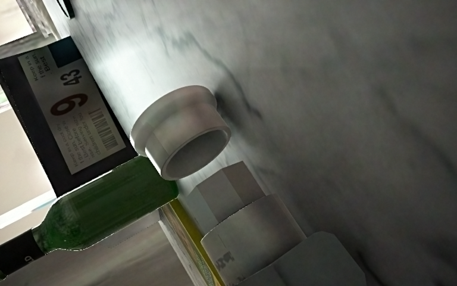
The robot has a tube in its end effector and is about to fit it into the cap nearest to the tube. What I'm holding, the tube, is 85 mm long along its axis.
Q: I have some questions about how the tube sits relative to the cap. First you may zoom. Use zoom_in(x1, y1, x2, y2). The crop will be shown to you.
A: zoom_in(80, 36, 330, 286)
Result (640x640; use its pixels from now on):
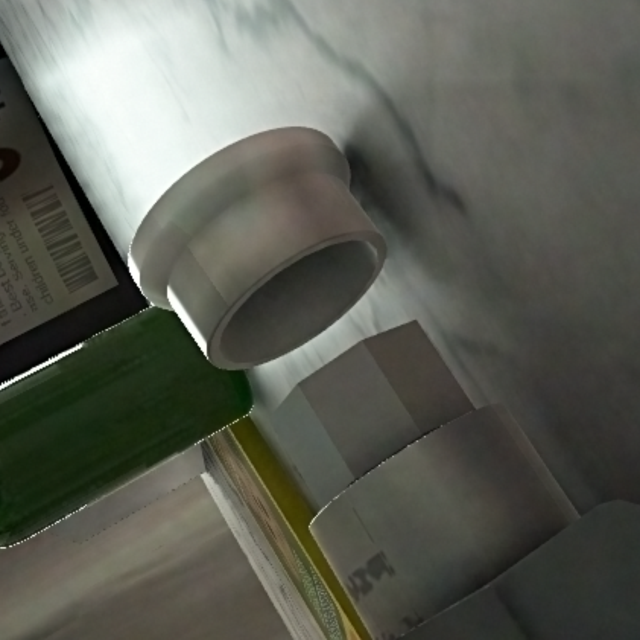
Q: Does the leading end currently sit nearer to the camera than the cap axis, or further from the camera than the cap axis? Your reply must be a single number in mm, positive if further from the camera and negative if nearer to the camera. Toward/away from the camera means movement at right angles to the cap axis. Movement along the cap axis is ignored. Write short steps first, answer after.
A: Leading end at (349, 373), cap at (300, 303)
Gap along the axis ≈ 13.1 mm
Pushed straight in, it lands at (295, 296)
Its miss has a component of 8.5 px nearer to the camera
Scale that way ≈ 2.83 px/mm
Offset = 8.5 / 2.83 = 3.0 mm
So: -3.0
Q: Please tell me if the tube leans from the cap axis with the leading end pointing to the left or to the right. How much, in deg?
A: 3 degrees right
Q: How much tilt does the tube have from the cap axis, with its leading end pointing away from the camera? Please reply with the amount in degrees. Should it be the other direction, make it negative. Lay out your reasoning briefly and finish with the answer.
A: If it were straight, the tube would be seen about 73° from end-on
It's seen about 76° from end-on
Its rear end leans 76 - 73 = 3° further from the camera, so its leading end points nearer to the camera
So: -3
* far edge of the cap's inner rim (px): (319, 330)
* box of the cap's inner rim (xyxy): [220, 240, 377, 362]
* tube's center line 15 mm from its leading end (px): (412, 473)
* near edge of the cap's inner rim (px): (278, 272)
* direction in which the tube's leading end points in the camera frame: [-0.53, -0.80, 0.30]
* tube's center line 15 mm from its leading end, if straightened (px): (417, 469)
